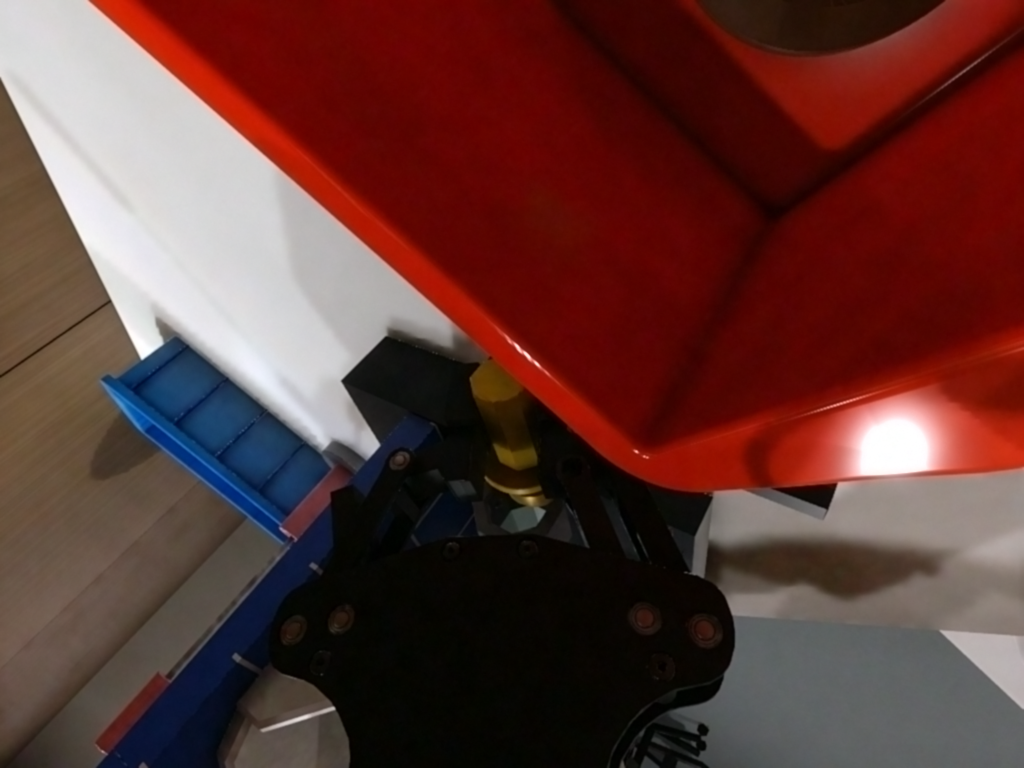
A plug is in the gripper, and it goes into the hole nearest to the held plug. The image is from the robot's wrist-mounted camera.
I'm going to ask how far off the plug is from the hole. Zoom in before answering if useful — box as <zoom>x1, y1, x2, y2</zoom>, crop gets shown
<zoom>410, 350, 660, 600</zoom>
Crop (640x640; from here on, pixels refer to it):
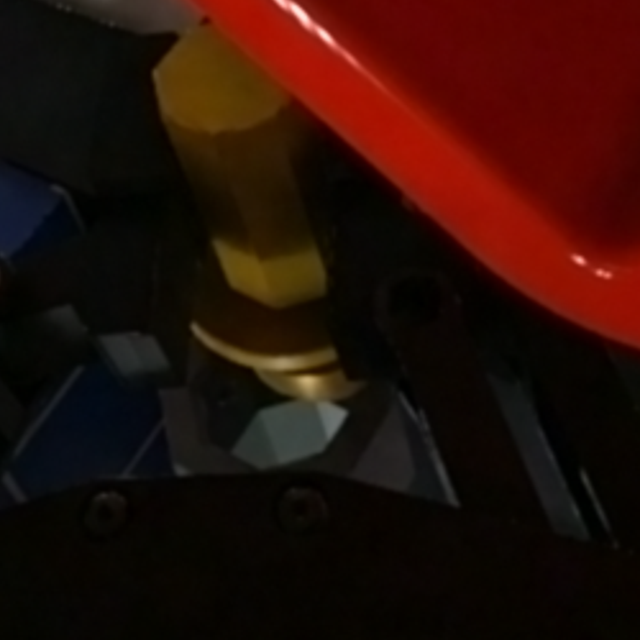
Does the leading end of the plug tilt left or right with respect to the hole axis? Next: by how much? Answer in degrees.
1° right
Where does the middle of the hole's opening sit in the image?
(274, 390)
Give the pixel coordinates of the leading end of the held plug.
(325, 349)
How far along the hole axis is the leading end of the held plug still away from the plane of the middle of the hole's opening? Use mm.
6.4 mm
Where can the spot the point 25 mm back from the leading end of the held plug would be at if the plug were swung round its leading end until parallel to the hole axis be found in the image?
(288, 228)
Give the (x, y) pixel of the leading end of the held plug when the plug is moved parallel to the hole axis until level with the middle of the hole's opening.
(334, 376)
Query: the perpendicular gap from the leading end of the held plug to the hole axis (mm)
7.8
